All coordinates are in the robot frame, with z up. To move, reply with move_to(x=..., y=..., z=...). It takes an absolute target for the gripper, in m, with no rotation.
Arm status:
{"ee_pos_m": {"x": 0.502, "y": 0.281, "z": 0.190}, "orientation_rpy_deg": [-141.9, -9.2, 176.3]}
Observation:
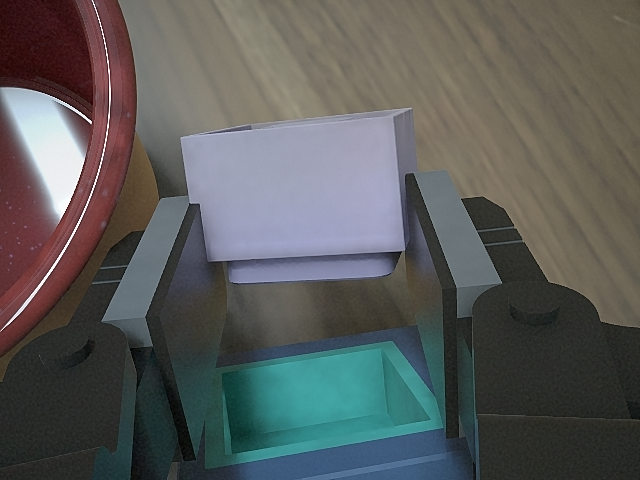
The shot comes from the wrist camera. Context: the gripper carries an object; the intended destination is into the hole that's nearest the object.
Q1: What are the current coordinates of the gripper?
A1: {"x": 0.502, "y": 0.281, "z": 0.190}
